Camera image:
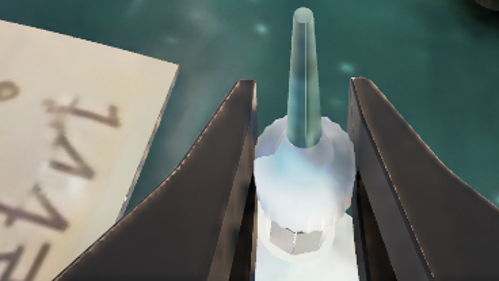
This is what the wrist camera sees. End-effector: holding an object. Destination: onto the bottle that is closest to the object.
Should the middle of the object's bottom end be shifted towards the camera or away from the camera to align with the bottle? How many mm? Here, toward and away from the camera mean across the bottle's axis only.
away, 2.5 mm

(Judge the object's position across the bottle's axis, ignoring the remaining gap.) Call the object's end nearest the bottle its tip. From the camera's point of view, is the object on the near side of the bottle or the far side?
The near side.

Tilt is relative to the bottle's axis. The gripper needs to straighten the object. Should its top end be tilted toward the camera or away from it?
away

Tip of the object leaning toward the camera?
No

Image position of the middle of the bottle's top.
(300, 201)

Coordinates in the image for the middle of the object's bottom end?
(304, 184)

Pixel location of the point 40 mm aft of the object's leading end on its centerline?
(303, 47)

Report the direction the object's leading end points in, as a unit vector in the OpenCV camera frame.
[0.05, 0.62, 0.78]

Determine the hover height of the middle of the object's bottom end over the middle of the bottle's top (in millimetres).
9.6 mm

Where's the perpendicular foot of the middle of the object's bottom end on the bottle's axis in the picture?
(305, 171)

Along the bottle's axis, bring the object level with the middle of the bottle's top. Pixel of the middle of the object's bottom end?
(299, 214)
